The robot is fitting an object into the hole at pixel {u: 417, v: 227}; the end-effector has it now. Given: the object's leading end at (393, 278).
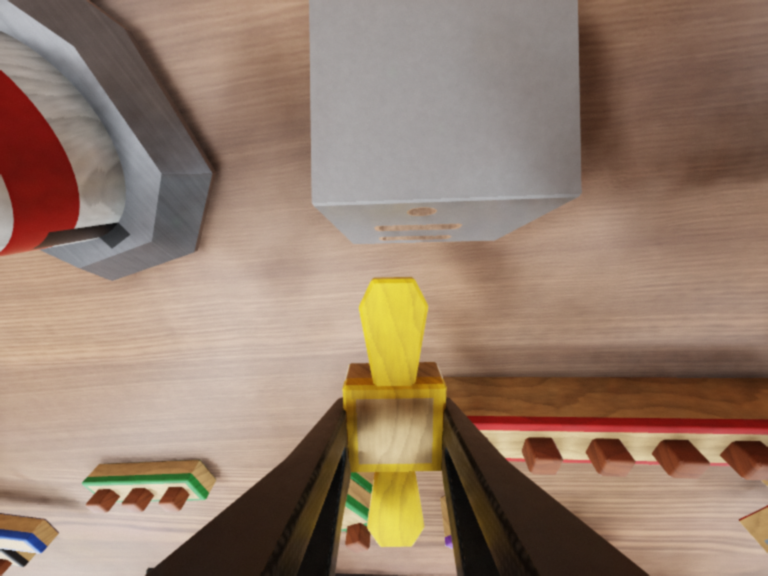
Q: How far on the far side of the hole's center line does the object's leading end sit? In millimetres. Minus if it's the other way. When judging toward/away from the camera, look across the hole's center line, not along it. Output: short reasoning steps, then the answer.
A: Leading end at (393, 278), hole at (417, 227)
Gap along the axis ≈ 13.3 mm
Pushed straight in, it lands at (392, 231)
Its miss has a component of 3.0 px further from the camera
Scale that way ≈ 0.8 px/mm
Offset = 3.0 / 0.8 = 3.8 mm
Final answer: 3.8
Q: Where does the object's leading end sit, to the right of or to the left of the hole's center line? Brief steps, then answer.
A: Leading end at (393, 278), hole at (417, 227)
Gap along the axis ≈ 13.3 mm
Pushed straight in, it lands at (392, 231)
Its miss has a component of 25.2 px to the left
Scale that way ≈ 3.62 px/mm
Offset = 25.2 / 3.62 = 7.0 mm
Final answer: Left
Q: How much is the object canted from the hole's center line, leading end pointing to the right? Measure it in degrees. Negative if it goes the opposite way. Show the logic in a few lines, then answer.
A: Leading end at (393, 278)
50 mm back along its center line: (394, 430)
If it were straight, that would be at (395, 454)
The difference has a component of 2.2 px to the left
At about 3.3 px/mm, that's 2.2 / 3.3 = 0.7 mm
Its back end leans asin(0.7 / 50) = 1° that way, so its leading end points to the right
Final answer: 1
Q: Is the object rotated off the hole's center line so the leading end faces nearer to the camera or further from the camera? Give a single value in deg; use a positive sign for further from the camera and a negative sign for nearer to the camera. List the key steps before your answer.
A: Leading end at (393, 278)
50 mm back along its center line: (394, 430)
If it were straight, that would be at (395, 454)
The difference has a component of 20.2 px further from the camera
At about 1.85 px/mm, that's 20.2 / 1.85 = 10.9 mm
Its back end leans asin(10.9 / 50) = 13° that way, so its leading end points nearer to the camera
Final answer: -13
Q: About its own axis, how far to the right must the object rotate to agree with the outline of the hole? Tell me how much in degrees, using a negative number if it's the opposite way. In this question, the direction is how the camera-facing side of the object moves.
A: -3
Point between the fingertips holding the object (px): (394, 412)
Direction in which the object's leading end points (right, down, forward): [-0.02, -0.98, -0.21]
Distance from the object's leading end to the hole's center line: 7.9 mm
